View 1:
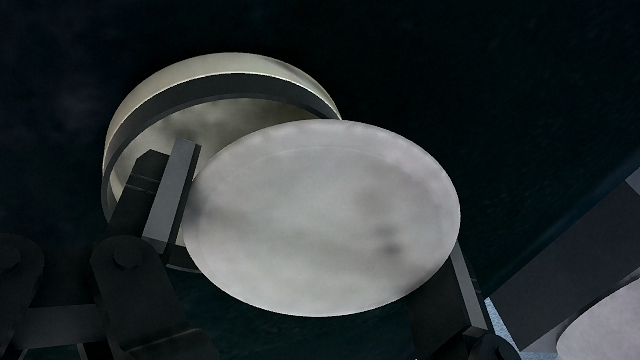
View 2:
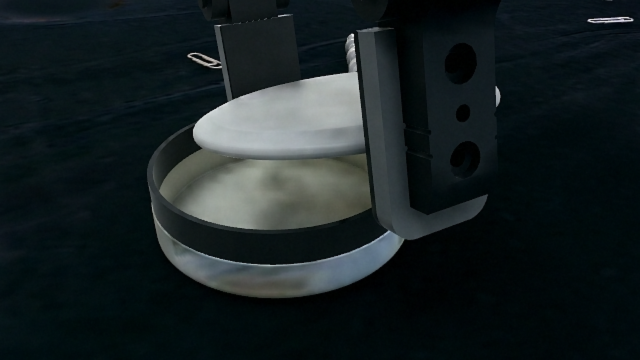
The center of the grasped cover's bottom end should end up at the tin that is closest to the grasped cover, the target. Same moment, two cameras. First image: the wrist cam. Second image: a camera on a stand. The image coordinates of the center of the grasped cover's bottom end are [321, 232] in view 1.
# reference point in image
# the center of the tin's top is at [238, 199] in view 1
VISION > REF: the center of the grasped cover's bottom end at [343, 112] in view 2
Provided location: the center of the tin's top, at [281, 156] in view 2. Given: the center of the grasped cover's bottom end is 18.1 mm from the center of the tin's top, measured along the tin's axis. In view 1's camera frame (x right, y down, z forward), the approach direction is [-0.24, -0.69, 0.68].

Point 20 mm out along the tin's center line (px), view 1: [247, 253]
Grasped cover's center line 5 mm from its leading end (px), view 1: [321, 245]
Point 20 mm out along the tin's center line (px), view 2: [278, 89]
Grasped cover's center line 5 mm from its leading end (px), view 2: [341, 92]
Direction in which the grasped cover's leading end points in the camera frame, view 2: [0.14, 0.93, 0.33]
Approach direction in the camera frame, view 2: [0.01, 0.86, 0.51]
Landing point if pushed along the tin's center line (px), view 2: [343, 176]
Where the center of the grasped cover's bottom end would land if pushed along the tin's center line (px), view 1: [306, 185]
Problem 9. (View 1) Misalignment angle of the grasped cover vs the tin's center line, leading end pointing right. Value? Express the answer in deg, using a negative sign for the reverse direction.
12
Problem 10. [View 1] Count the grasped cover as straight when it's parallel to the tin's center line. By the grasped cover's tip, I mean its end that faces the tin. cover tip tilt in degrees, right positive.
12
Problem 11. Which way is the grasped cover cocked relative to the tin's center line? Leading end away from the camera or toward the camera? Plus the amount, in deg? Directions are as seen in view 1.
Away, 6°
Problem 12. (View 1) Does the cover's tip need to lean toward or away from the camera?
It needs to lean toward the camera.
